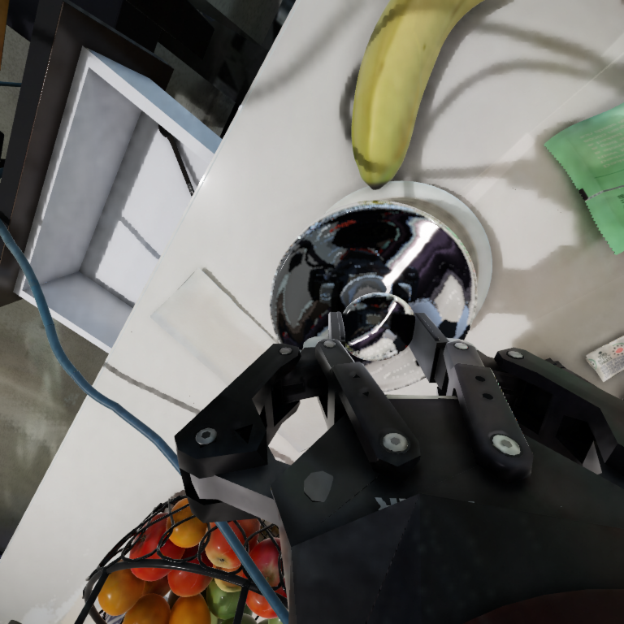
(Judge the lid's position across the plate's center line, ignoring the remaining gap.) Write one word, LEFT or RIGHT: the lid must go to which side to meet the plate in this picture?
RIGHT
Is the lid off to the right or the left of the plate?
It's off to the left.
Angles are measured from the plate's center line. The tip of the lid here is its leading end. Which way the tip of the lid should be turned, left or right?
It should be turned to the right.
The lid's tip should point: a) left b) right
b
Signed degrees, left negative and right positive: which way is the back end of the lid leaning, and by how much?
+4.8°
